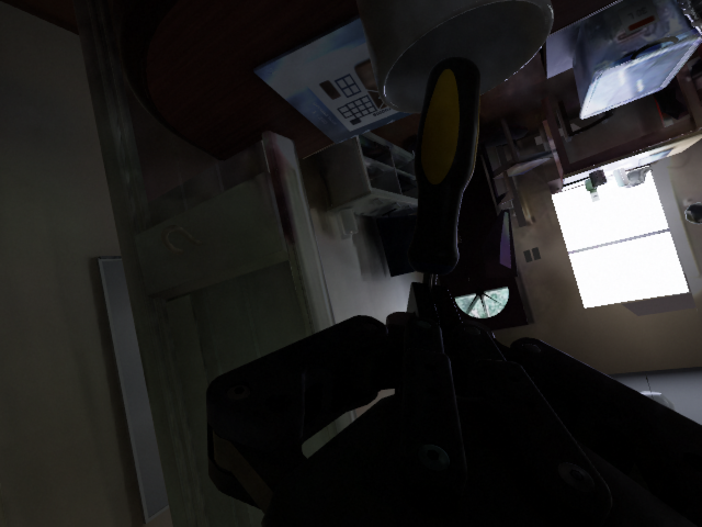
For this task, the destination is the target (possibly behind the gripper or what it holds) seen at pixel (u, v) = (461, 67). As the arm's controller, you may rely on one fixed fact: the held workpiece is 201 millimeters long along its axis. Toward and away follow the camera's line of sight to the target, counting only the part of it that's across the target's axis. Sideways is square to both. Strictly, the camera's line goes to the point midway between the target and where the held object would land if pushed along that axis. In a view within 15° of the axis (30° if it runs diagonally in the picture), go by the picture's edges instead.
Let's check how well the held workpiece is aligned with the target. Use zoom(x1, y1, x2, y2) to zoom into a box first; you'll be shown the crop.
zoom(310, 0, 620, 310)
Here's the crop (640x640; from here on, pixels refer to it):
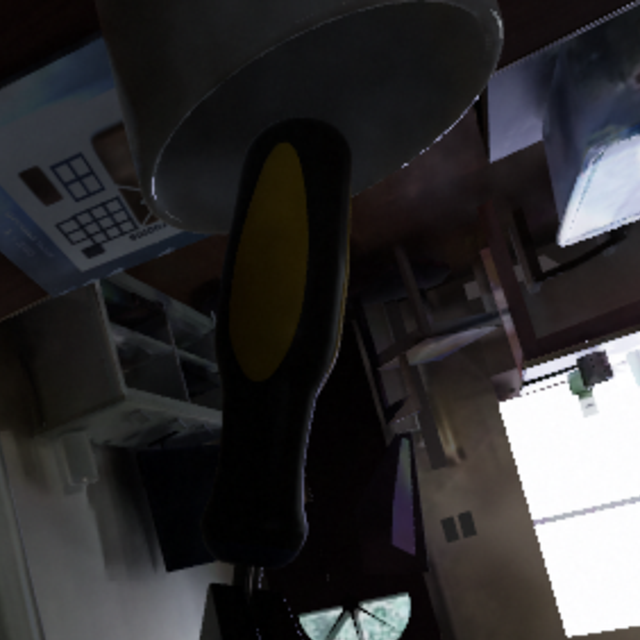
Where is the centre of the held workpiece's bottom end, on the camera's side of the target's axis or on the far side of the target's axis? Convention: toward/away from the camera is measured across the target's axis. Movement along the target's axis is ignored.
camera's side
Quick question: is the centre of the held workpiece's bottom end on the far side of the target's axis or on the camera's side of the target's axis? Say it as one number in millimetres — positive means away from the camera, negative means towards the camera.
-9
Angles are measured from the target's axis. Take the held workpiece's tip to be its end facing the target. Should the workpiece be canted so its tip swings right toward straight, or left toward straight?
Left
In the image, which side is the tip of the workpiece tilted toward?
Right
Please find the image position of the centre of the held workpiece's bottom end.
(299, 134)
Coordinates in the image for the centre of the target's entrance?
(311, 139)
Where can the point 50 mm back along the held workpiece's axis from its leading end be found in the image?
(273, 351)
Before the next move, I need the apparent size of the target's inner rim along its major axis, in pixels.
368 px
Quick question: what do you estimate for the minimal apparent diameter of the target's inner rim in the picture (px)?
162 px
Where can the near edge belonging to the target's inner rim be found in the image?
(285, 43)
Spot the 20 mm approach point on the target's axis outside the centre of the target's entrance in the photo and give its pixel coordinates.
(334, 217)
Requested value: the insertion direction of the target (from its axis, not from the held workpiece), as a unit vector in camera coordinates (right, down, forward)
[-0.24, -0.97, 0.08]
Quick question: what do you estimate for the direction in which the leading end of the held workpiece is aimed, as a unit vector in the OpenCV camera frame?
[0.12, -0.99, 0.02]
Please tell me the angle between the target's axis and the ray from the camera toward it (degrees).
63°
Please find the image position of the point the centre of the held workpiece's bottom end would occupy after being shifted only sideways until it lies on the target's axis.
(314, 147)
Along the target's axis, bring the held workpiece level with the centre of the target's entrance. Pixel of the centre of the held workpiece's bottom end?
(297, 124)
